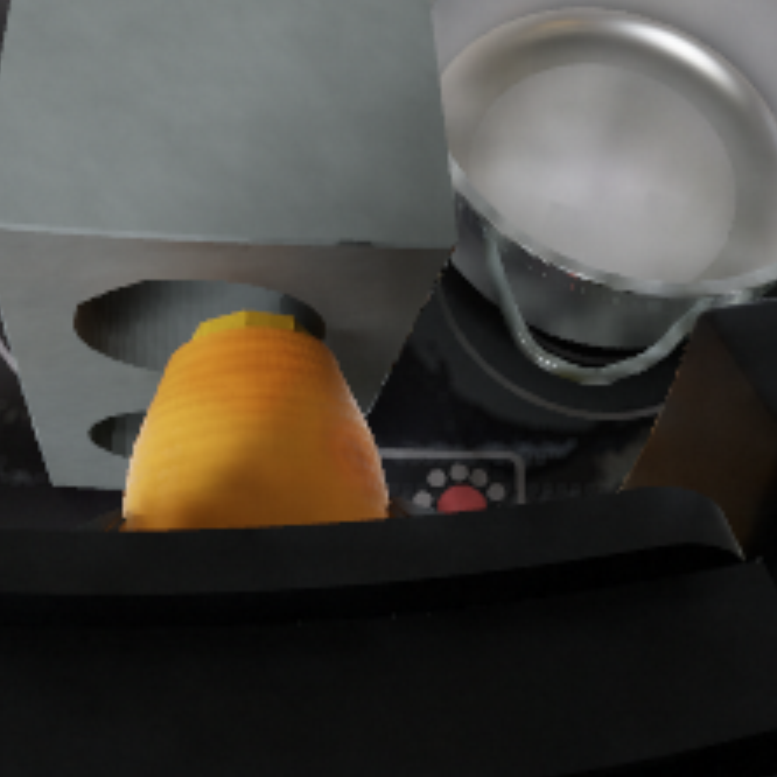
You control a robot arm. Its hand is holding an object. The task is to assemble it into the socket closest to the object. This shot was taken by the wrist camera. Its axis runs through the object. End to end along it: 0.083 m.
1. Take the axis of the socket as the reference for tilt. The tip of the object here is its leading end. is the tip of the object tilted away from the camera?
yes

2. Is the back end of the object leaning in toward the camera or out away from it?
toward

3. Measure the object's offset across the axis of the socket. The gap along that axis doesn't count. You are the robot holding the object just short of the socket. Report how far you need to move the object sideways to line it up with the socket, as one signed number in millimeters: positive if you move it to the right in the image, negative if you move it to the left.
-7.9 mm

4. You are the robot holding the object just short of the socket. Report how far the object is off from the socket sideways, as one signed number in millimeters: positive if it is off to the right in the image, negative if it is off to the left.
+7.9 mm
